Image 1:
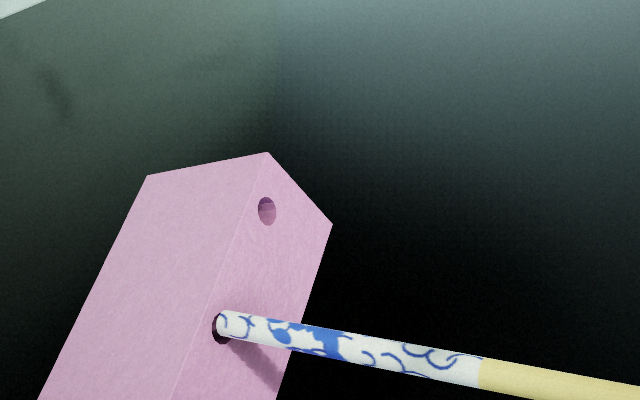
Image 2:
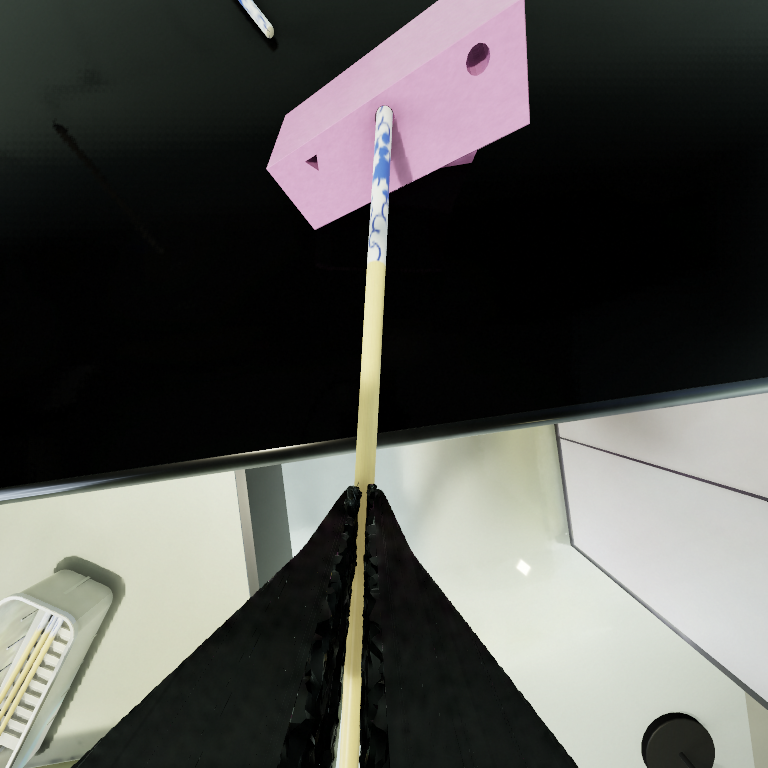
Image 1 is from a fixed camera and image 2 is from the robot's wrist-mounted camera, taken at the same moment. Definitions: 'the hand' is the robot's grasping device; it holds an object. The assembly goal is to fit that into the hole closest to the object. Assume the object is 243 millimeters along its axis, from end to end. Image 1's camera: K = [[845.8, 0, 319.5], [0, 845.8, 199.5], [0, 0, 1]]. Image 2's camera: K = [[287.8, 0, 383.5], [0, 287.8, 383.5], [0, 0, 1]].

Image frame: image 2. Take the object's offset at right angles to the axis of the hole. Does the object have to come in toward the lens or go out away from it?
out
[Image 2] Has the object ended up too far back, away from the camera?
No
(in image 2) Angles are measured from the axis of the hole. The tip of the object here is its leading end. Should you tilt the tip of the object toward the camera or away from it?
away
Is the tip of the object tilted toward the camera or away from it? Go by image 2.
toward
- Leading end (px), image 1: (222, 322)
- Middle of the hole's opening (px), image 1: (222, 328)
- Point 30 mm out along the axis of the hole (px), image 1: (309, 325)
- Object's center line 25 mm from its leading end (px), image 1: (299, 337)
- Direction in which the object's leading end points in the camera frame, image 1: [-0.86, -0.08, 0.50]
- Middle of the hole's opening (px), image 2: (384, 118)
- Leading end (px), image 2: (384, 113)
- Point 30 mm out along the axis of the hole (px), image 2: (381, 157)
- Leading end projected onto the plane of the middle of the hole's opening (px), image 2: (384, 112)
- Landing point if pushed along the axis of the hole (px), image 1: (220, 322)
